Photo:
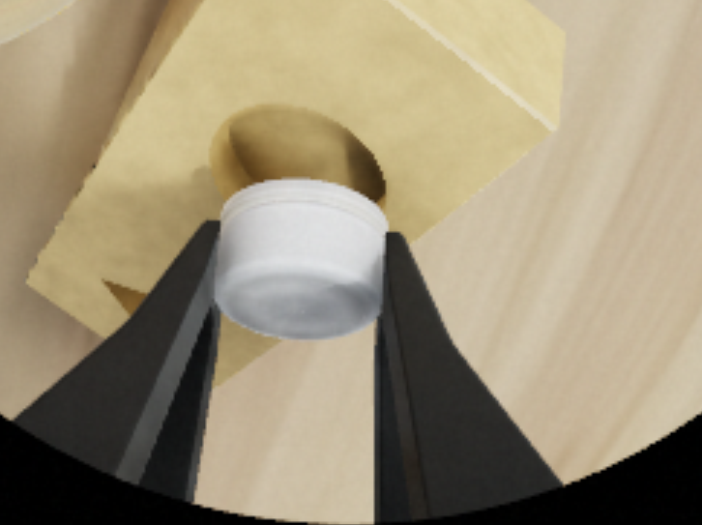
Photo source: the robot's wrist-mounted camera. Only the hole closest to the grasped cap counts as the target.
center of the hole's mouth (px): [295, 180]
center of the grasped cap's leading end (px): [303, 228]
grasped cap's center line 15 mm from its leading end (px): [297, 303]
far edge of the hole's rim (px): [270, 236]
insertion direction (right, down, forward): [0.29, -0.56, 0.77]
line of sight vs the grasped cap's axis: 58 deg
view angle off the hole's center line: 45 deg
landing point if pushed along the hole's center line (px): [315, 201]
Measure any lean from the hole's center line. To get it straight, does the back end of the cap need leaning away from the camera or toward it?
Toward the camera
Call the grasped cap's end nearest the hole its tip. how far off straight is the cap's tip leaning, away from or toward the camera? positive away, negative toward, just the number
-8°
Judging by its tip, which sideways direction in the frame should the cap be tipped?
Right
